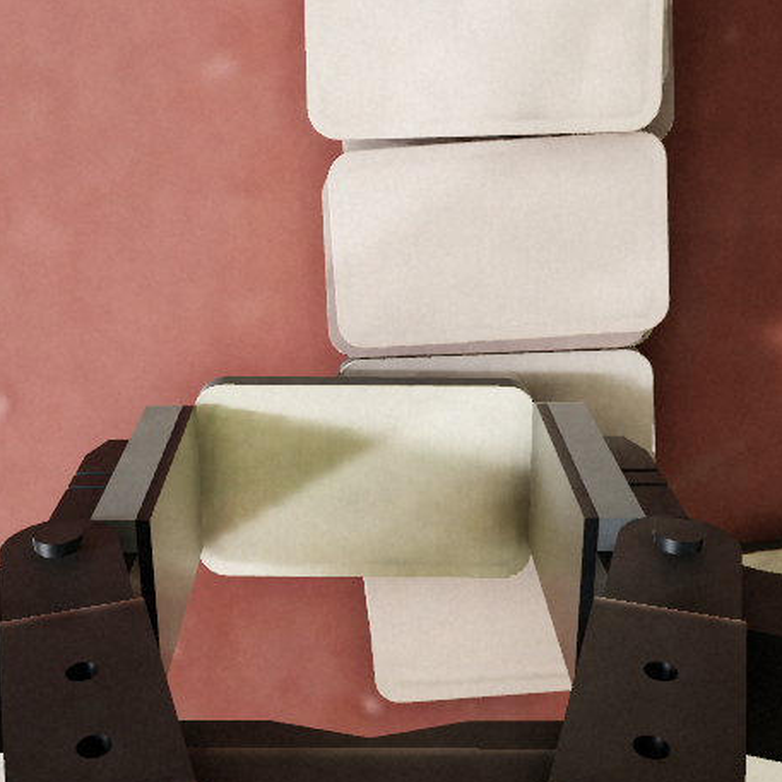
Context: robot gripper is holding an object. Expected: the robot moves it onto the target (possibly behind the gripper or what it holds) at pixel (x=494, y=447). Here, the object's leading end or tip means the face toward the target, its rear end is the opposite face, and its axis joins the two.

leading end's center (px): (364, 471)
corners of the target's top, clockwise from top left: (332, 359), (655, 347), (654, 533), (340, 543)
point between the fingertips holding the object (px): (364, 480)
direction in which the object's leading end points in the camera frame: [0.03, -0.23, 0.97]
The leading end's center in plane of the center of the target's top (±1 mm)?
no
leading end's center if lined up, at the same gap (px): (502, 463)
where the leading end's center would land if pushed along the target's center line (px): (363, 455)
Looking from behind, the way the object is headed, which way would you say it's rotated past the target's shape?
Clockwise.
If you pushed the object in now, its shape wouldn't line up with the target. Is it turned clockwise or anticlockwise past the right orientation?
It's turned clockwise past it.
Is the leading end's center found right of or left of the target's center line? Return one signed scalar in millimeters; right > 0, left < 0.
-20
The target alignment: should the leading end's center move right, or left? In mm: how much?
right, 20 mm
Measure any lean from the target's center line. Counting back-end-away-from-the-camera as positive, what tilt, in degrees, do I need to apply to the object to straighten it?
-4 degrees
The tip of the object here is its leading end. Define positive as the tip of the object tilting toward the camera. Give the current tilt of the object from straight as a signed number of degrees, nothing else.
4
